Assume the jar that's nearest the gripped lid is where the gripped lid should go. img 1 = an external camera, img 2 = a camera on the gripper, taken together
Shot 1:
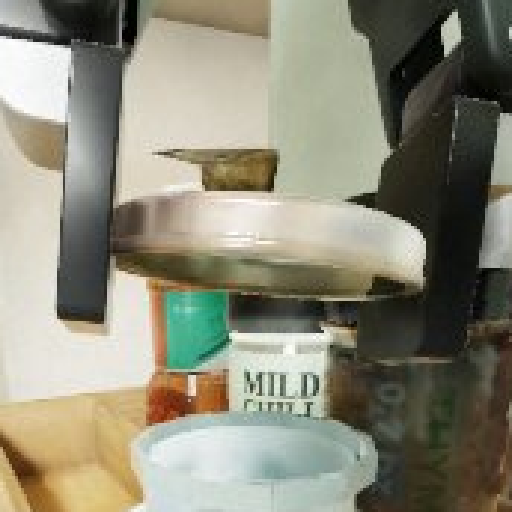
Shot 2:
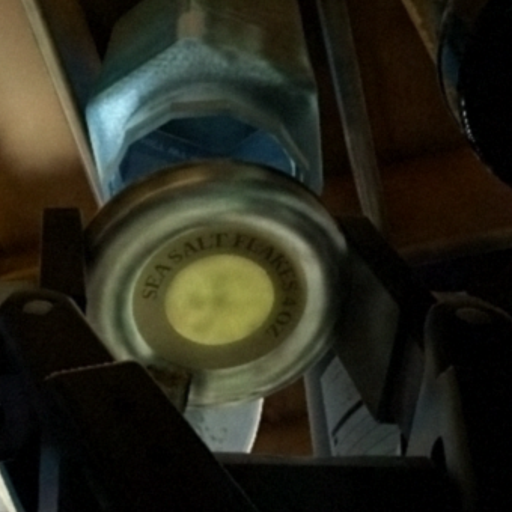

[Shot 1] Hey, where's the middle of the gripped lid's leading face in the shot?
[252, 280]
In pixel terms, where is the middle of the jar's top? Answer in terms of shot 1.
[249, 439]
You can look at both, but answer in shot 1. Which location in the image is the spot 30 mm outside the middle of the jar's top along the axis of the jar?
[249, 264]
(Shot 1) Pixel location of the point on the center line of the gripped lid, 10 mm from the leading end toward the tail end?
[261, 216]
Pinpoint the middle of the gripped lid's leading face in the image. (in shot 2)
[206, 282]
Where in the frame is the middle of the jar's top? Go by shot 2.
[205, 201]
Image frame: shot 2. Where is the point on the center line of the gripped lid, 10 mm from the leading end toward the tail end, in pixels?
[216, 314]
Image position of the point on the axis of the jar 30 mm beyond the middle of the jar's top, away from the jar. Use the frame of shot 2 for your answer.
[204, 290]
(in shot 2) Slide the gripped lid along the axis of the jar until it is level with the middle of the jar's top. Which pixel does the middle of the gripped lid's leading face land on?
[206, 202]
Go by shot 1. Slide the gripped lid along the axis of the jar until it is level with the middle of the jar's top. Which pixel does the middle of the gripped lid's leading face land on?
[251, 439]
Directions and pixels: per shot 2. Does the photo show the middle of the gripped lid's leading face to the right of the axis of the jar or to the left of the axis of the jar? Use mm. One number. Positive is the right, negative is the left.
0.4
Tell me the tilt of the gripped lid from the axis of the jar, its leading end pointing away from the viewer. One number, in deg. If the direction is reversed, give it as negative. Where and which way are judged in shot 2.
3
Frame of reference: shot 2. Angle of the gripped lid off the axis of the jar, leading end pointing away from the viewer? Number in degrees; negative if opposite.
3
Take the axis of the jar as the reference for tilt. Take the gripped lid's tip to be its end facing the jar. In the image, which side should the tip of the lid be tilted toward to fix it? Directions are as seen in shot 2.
Right
